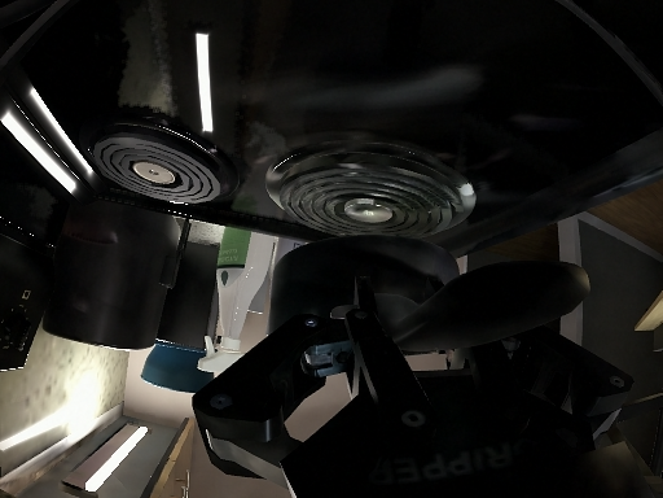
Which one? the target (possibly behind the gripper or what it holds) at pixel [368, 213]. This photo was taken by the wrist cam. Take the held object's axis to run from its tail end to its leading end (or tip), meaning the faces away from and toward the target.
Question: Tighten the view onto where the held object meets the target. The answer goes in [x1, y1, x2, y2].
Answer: [210, 60, 580, 430]
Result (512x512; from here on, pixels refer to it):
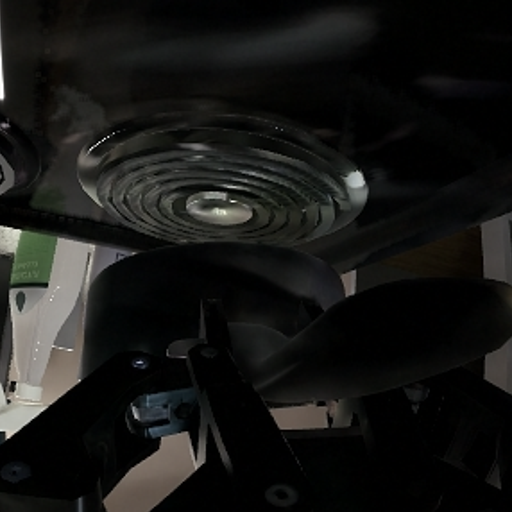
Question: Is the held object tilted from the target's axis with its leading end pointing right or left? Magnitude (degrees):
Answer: 7° left
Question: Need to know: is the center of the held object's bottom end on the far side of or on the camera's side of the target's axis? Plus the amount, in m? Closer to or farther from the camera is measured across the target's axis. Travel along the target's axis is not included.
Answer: Can't tell exactly from this view: somewhere between 0.0050 m to the far side and 0.0200 m to the far side. A closer look or another angle would help.
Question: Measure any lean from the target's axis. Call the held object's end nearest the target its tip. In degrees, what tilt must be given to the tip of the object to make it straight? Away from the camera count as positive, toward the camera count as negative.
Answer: -6°
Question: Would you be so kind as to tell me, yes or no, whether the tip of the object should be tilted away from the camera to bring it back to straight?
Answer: No
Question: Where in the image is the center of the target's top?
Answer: [220, 212]
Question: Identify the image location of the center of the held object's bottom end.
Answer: [215, 286]
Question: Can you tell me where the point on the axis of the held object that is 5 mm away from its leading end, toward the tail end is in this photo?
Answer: [215, 293]
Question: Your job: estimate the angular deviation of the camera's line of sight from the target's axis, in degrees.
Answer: 68
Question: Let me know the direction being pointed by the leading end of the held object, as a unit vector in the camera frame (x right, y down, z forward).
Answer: [0.01, -0.93, 0.37]
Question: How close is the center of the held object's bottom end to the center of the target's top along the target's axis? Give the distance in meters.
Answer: 0.0522 m
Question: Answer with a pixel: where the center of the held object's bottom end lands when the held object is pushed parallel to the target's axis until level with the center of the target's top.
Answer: [222, 220]
